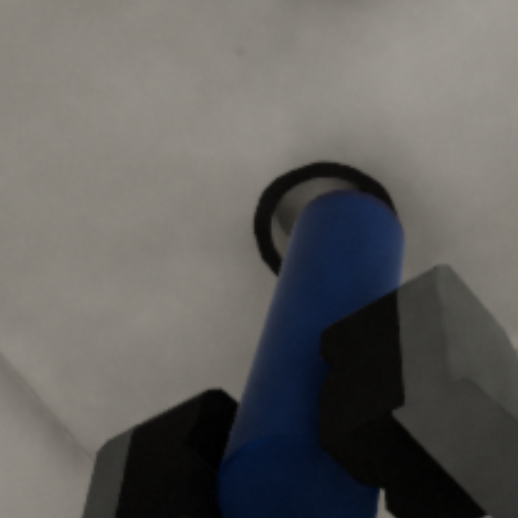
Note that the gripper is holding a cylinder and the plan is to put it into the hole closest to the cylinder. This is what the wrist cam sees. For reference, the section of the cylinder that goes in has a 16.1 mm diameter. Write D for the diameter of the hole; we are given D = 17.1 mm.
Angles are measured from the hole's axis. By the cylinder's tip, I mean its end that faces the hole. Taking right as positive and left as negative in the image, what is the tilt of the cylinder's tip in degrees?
5°
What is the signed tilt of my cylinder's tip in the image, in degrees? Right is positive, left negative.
5°
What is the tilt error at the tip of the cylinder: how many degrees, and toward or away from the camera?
4° toward the camera
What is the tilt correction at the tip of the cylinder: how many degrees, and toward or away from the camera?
4° away from the camera
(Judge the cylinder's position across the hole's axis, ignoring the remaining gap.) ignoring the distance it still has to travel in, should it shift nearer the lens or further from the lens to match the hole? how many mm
further from the lens, 3 mm
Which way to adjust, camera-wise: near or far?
Far.
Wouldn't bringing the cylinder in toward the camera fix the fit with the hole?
No
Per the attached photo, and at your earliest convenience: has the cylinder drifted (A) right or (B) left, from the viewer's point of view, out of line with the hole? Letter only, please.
A
